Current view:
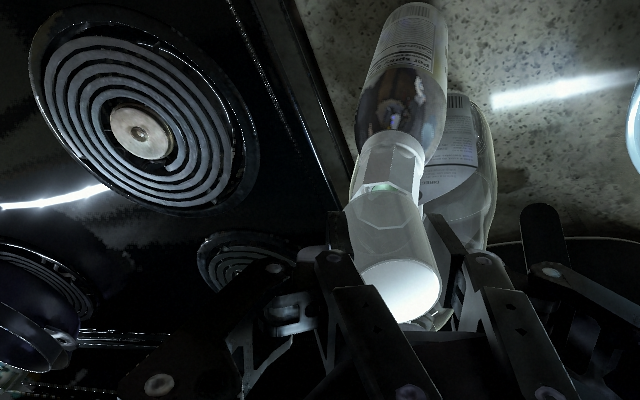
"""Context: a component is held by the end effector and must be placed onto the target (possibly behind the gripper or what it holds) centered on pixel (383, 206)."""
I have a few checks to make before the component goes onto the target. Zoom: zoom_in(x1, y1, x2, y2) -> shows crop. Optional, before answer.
zoom_in(270, 160, 460, 350)
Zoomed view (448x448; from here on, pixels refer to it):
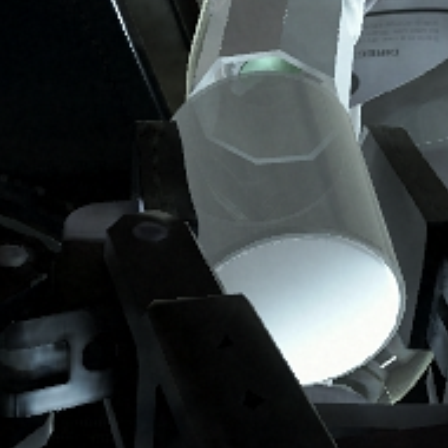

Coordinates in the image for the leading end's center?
(257,152)

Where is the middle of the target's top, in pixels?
(267,110)

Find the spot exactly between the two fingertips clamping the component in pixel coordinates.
(261,174)

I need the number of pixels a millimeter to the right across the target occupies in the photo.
5.3

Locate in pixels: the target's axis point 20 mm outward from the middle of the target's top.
(253,186)

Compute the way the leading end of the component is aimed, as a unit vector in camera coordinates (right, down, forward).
[-0.02, -0.55, 0.84]

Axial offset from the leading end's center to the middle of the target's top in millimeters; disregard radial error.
10.0 mm

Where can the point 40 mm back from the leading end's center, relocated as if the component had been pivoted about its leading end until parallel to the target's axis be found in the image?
(224,333)

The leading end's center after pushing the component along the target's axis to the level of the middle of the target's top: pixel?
(264,115)

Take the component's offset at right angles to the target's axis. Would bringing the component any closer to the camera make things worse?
No

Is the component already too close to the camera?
No

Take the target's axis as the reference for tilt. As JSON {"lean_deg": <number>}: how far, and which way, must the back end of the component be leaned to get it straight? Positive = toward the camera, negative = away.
{"lean_deg": -10}

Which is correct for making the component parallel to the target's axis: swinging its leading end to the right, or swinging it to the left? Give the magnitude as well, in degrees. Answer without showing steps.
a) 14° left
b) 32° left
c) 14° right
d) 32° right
c

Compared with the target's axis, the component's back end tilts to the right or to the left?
Right
